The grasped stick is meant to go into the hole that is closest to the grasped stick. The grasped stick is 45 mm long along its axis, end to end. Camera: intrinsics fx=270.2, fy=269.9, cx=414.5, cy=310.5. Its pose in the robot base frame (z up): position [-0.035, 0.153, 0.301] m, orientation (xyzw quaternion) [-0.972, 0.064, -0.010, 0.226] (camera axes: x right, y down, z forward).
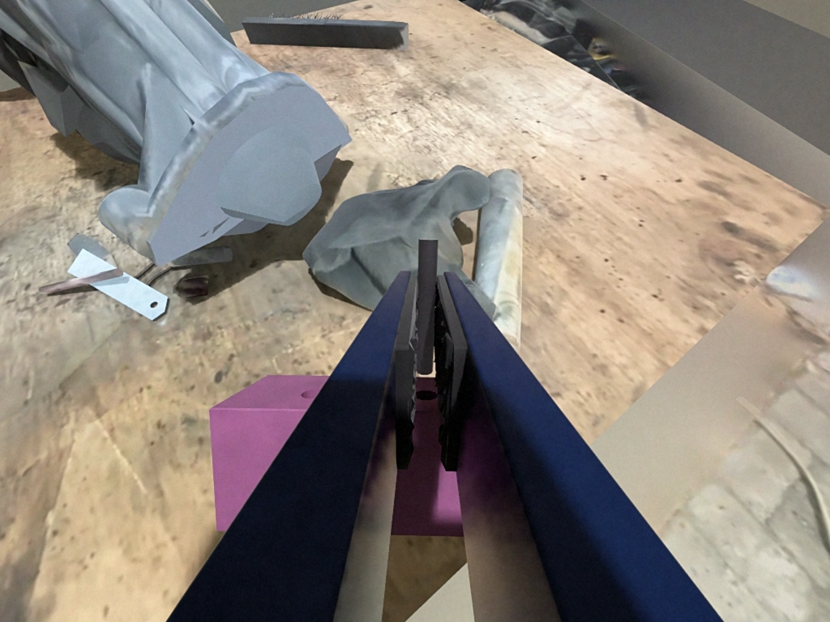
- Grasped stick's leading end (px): (424, 370)
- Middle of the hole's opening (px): (425, 395)
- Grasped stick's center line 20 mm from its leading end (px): (426, 317)
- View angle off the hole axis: 68 degrees
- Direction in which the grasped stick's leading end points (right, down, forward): [-0.01, 0.95, 0.31]
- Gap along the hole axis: 10.5 mm
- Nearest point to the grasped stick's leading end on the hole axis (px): (425, 367)
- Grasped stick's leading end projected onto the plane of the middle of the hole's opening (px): (424, 399)
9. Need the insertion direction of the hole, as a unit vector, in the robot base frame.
[-0.12, -0.85, -0.52]
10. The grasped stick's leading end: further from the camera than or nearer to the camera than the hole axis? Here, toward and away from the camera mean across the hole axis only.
Nearer
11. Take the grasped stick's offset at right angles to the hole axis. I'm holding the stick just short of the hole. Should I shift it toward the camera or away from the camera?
I should shift it away from the camera.
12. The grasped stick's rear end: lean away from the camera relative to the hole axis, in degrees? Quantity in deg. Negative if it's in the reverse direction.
-13
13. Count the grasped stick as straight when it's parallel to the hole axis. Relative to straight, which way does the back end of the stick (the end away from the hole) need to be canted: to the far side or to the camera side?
Far side
